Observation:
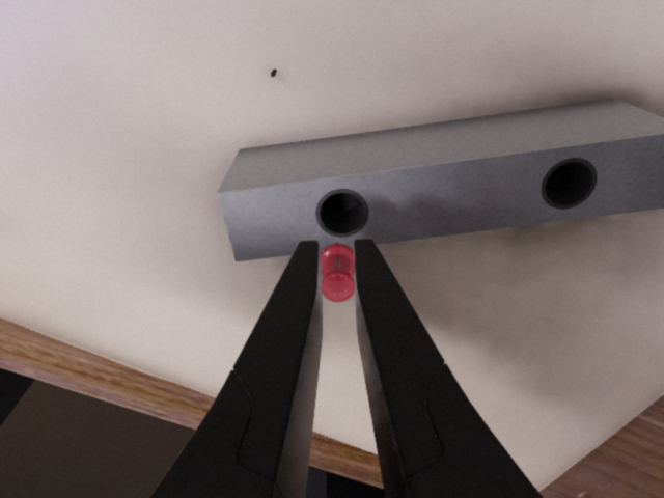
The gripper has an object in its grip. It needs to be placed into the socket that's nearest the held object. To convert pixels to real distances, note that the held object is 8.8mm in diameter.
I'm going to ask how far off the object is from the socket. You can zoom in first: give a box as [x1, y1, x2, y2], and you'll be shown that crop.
[260, 120, 470, 330]
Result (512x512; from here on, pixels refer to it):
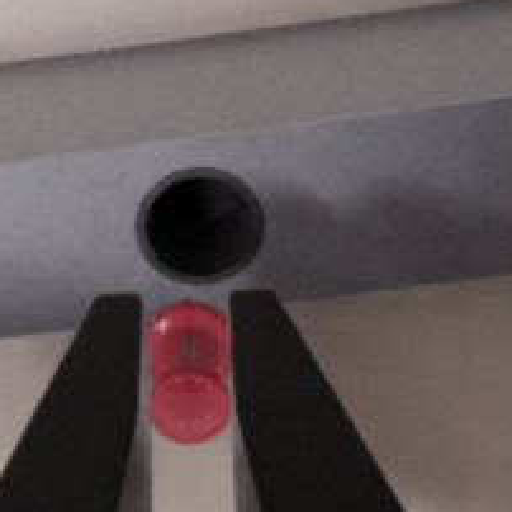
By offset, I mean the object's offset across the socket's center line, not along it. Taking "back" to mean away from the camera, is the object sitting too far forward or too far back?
too far back
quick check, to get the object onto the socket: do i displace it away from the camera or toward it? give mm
toward the camera, 0.7 mm
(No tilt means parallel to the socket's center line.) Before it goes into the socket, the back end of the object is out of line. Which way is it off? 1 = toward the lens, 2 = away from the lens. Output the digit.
1
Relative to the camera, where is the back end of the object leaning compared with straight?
Toward the camera
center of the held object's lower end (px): (187, 295)
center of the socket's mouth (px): (200, 227)
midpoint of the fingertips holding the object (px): (176, 326)
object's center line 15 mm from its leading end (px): (188, 359)
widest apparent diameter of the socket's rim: 109 px
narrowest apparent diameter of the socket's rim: 99 px
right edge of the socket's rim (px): (254, 224)
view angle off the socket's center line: 24.8°
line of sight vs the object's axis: 22.8°
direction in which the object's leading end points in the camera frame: [0.00, -0.40, 0.92]
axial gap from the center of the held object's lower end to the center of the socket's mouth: 14.7 mm
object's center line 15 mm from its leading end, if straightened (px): (190, 373)
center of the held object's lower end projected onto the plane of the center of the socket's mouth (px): (184, 234)
